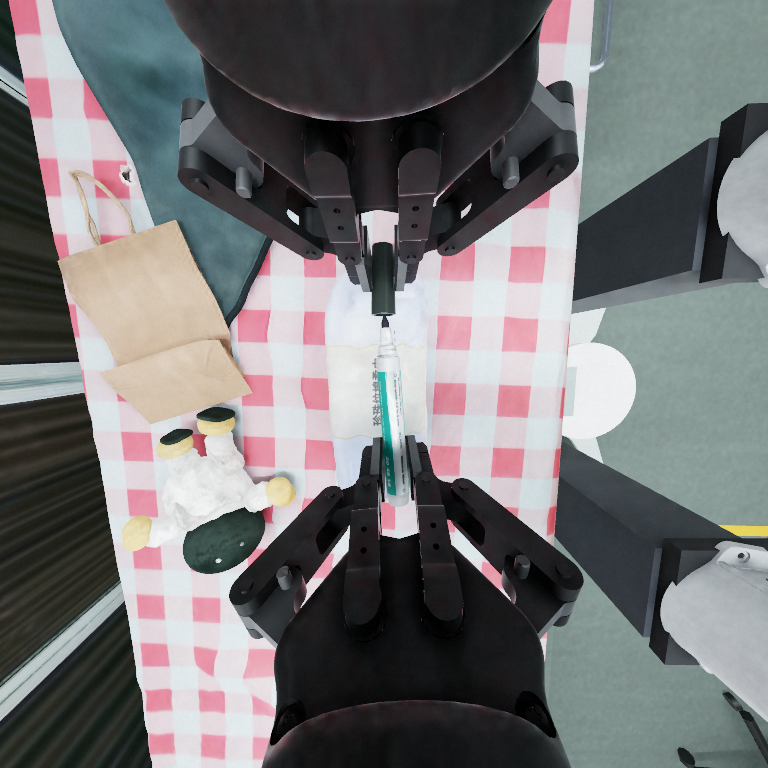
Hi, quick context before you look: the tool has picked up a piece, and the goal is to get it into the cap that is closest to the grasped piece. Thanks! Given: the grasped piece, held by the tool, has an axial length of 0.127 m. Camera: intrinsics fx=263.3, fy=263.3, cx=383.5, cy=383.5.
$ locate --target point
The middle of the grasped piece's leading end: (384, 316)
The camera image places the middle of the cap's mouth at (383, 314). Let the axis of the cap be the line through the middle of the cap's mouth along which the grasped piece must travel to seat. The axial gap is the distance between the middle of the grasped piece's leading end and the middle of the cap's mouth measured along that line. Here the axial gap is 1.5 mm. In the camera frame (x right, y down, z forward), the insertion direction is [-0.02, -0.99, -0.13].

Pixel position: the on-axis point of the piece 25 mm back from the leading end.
(387, 354)

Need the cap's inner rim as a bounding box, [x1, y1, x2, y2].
[374, 313, 393, 316]

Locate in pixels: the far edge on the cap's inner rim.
(383, 316)

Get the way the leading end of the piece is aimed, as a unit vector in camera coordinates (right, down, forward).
[-0.08, -0.99, -0.10]

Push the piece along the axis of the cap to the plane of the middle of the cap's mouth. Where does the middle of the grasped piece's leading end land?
(384, 314)

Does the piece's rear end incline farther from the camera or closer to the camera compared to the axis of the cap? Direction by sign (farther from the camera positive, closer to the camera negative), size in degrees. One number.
-2

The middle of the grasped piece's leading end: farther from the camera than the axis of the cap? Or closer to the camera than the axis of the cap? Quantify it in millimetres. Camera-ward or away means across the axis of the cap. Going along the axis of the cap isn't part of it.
Unclear from this view: probably between 20.0 mm closer and 2.0 mm farther. A closer look or another angle would help.

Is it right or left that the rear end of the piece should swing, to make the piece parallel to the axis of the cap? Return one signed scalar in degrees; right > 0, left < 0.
-4
